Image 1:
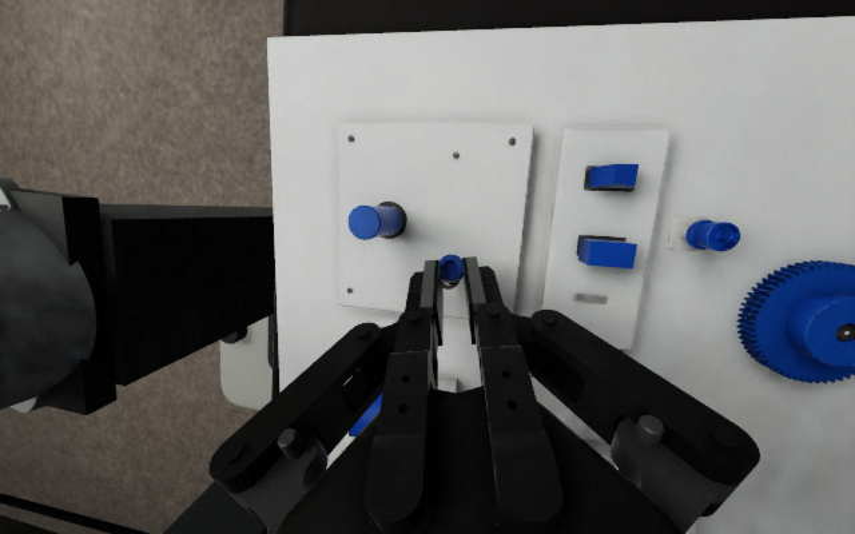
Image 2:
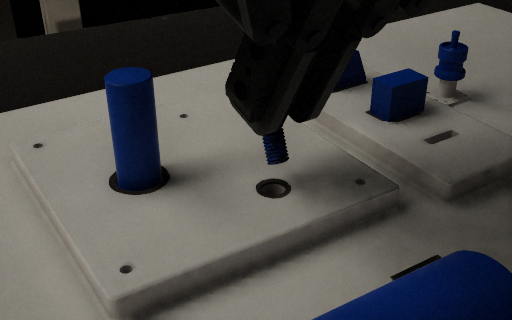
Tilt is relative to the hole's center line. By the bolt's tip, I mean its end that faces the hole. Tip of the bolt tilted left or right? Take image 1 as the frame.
Left

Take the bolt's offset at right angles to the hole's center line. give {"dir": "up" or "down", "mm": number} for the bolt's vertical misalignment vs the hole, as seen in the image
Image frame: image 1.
{"dir": "up", "mm": 2.1}

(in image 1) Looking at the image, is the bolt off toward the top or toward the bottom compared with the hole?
It's off toward the top of the image.

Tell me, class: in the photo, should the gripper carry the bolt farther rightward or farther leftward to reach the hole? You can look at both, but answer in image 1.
It should carry it farther leftward.

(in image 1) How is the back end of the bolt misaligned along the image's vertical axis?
Tilted up

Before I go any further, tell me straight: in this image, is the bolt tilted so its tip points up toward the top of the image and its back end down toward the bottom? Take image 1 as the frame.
No

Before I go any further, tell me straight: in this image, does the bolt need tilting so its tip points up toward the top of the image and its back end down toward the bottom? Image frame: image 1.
Yes
